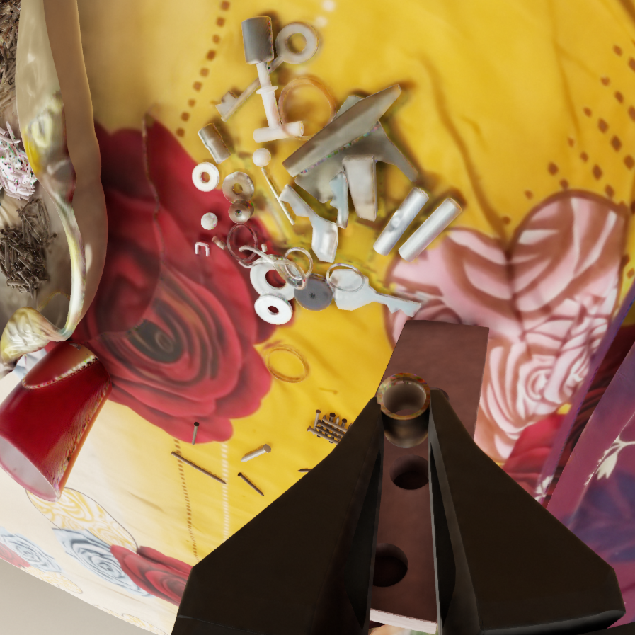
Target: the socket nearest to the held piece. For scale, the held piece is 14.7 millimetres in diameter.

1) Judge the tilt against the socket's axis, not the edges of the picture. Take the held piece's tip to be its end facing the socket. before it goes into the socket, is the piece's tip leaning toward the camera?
no
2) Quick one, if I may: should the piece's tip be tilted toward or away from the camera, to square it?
Toward
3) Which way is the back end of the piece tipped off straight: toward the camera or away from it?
The back end is tipped toward the camera.
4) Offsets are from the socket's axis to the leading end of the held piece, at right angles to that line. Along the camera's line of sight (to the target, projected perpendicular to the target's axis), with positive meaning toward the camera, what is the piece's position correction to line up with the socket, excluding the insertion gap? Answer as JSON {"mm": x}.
{"mm": -3}
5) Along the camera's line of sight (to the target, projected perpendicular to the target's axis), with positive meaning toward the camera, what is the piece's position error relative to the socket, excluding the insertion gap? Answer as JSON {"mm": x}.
{"mm": 3}
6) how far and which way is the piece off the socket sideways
1 mm left
